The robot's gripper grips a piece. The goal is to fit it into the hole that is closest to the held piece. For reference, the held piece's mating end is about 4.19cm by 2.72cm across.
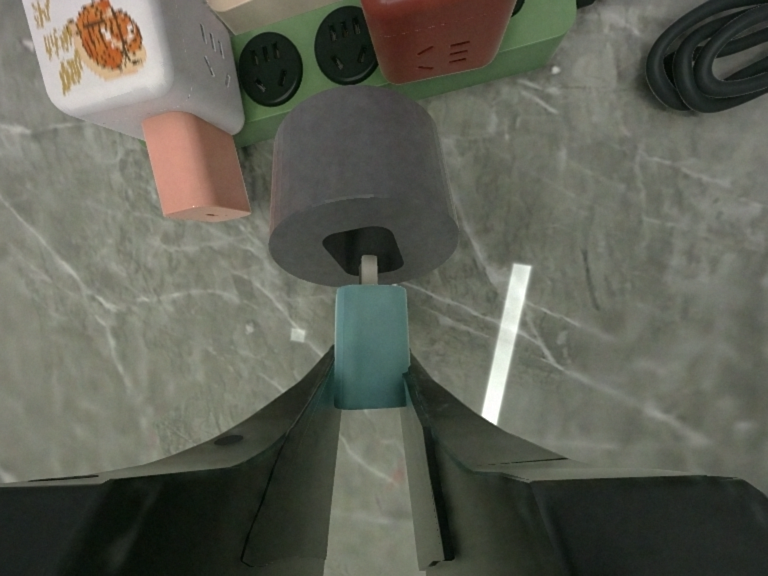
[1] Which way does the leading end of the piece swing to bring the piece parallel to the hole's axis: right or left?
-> left
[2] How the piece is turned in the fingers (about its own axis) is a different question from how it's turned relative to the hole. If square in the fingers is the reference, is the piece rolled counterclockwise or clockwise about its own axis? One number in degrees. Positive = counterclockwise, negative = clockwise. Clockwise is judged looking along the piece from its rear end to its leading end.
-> -8
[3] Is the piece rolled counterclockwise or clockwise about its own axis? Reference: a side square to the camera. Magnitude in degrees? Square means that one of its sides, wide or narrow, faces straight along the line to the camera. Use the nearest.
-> 7 degrees clockwise
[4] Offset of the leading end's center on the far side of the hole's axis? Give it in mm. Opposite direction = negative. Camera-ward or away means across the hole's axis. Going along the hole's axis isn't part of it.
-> 0
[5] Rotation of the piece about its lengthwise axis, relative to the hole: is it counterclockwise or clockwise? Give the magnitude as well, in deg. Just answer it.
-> 22 degrees clockwise
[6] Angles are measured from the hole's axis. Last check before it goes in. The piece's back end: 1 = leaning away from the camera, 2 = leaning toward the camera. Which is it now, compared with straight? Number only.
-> 1
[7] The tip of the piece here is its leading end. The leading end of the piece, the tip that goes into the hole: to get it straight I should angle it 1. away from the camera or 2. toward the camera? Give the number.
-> 1
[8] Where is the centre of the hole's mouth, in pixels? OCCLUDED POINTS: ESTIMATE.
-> (366, 254)
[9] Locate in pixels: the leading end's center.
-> (367, 260)
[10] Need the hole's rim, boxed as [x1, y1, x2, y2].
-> [322, 226, 404, 276]
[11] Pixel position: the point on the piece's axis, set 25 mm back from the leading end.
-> (368, 317)
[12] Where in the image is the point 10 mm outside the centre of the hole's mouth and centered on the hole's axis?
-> (368, 275)
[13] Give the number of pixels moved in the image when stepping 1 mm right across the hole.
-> 2.3
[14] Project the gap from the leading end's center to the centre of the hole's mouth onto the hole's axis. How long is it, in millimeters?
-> 3 mm
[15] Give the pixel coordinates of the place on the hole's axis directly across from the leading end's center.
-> (367, 260)
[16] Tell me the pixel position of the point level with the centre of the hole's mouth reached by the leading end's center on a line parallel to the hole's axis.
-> (367, 254)
